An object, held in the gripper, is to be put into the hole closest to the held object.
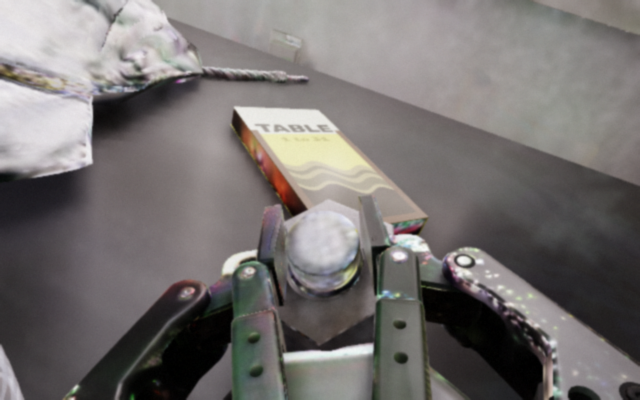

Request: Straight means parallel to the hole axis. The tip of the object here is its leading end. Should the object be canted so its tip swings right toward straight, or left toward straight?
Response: Right
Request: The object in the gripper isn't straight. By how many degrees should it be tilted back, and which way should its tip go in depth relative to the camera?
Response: 3°, tip toward the camera
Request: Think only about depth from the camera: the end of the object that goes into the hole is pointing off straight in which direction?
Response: Away from the camera
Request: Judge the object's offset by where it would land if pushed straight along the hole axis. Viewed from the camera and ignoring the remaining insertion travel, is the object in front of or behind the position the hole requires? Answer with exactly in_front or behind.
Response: in_front
